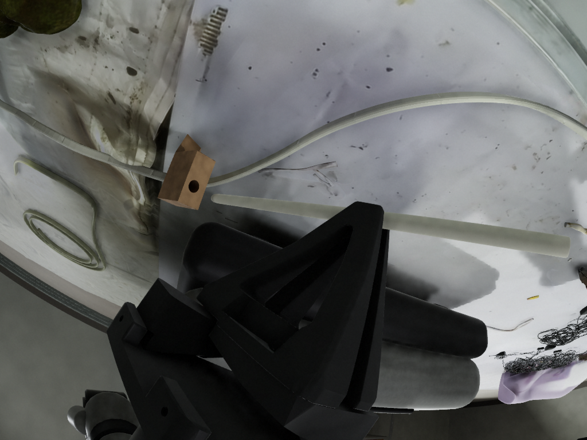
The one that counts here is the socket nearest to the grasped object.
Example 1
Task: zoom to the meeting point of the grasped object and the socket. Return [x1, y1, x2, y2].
[160, 130, 260, 230]
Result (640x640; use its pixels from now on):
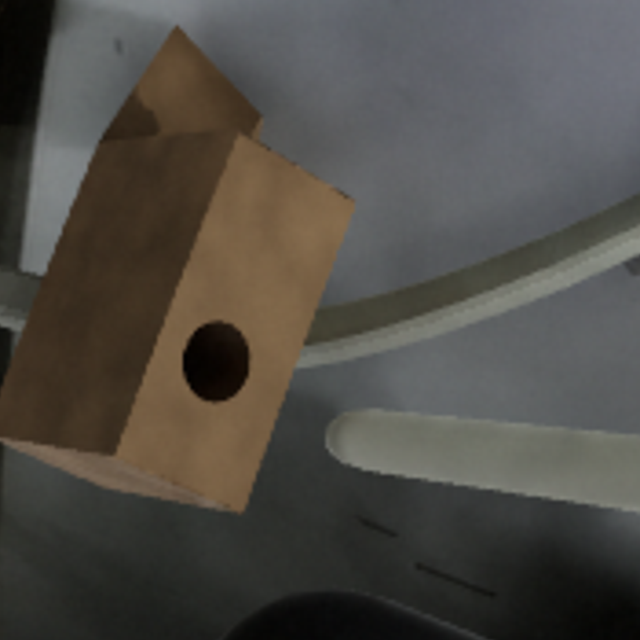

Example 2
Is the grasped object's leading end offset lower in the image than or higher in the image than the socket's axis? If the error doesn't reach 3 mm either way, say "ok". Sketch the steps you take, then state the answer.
Leading end at (339, 436), socket at (216, 361)
Gap along the axis ≈ 21.2 mm
Pushed straight in, it lands at (243, 424)
Its miss has a component of 59.3 px down in the image
Scale that way ≈ 7.83 px/mm
Offset = 59.3 / 7.83 = 7.6 mm
=> lower

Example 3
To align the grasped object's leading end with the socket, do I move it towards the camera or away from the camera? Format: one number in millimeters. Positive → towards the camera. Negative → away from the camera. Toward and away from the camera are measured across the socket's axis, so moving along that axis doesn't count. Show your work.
Leading end at (339, 436), socket at (216, 361)
Gap along the axis ≈ 21.2 mm
Pushed straight in, it lands at (243, 424)
Its miss has a component of 33.3 px away from the camera
Scale that way ≈ 6.37 px/mm
Offset = 33.3 / 6.37 = 5.2 mm
=> 5.2

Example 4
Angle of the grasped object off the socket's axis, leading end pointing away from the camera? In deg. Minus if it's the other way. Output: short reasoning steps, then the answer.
Leading end at (339, 436)
50 mm back along its center line: (580, 466)
If it were straight, that would be at (632, 474)
The difference has a component of 48.9 px towards the camera
At about 6.97 px/mm, that's 48.9 / 6.97 = 7.0 mm
Its tail end leans asin(7.0 / 50) = 8° that way, so its leading end points away from the camera
=> 8
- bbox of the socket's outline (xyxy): [182, 321, 250, 402]
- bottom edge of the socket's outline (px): (212, 403)
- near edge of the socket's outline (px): (182, 358)
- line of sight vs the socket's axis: 33 degrees
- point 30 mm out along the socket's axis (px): (356, 373)
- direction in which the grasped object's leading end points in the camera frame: [-0.70, -0.12, 0.71]
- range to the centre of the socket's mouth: 24.3 cm
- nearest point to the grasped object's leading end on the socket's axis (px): (312, 369)
